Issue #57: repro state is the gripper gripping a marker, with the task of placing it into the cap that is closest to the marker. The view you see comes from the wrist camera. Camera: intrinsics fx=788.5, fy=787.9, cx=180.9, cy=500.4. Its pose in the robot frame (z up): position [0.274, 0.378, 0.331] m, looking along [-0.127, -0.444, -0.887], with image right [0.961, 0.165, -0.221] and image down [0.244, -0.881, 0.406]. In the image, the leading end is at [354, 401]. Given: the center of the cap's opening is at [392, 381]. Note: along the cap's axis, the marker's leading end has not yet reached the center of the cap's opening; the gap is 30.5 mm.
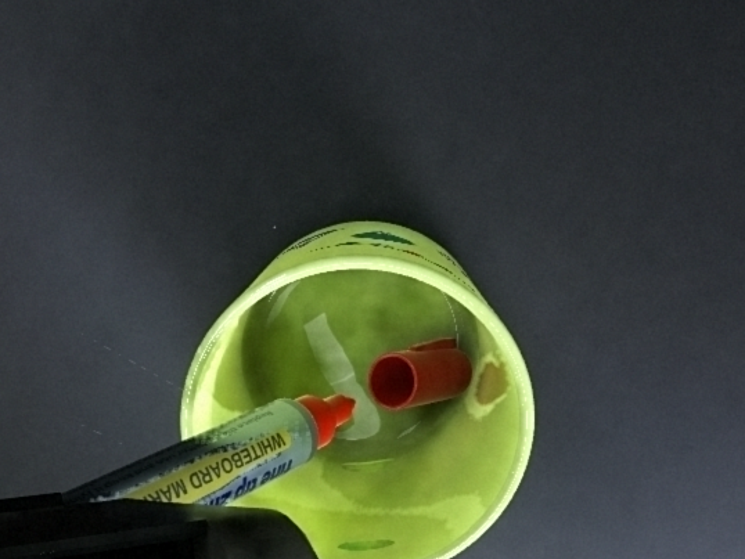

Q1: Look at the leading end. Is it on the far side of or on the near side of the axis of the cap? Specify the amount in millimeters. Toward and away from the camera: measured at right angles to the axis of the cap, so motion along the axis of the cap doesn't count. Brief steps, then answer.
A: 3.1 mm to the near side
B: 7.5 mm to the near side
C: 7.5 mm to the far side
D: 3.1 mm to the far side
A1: Leading end at [354, 401], cap at [392, 381]
Gap along the axis ≈ 30.5 mm
Pushed straight in, it lands at [415, 390]
Its miss has a component of 21.7 px to the near side
Scale that way ≈ 2.88 px/mm
Offset = 21.7 / 2.88 = 7.5 mm
=> B
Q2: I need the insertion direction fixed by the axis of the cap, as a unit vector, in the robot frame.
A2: [0.59, 0.00, -0.81]
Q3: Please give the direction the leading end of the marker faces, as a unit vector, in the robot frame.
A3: [0.53, 0.17, -0.83]
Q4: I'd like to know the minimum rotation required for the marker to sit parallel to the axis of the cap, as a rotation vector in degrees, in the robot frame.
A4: [-8, -3, -6]
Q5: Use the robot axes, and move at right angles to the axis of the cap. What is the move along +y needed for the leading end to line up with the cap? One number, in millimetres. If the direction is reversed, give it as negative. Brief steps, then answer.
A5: Move toward the bottom of the picture ≈ -3.9 mm, along [0.38, -0.88, 0.28]
Move to the far side ≈ 7.5 mm, along [-0.71, -0.47, -0.52]
y: -3.9 × -0.88 + 7.5 × -0.47 = -0.1 mm
=> -0.1
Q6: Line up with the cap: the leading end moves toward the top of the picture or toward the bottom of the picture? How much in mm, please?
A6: up, 3.9 mm
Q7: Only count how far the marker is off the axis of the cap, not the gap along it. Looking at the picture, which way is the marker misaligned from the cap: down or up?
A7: Down
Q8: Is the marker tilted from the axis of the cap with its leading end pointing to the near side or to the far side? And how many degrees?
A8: near side, 2 degrees
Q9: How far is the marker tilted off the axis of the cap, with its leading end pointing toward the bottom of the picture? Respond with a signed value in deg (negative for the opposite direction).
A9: -10
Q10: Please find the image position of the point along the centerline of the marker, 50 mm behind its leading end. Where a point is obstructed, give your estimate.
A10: [229, 461]
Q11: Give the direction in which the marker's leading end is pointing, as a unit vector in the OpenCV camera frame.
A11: [0.72, -0.36, 0.59]
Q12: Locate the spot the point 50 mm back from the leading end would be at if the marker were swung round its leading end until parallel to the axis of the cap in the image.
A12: [226, 423]
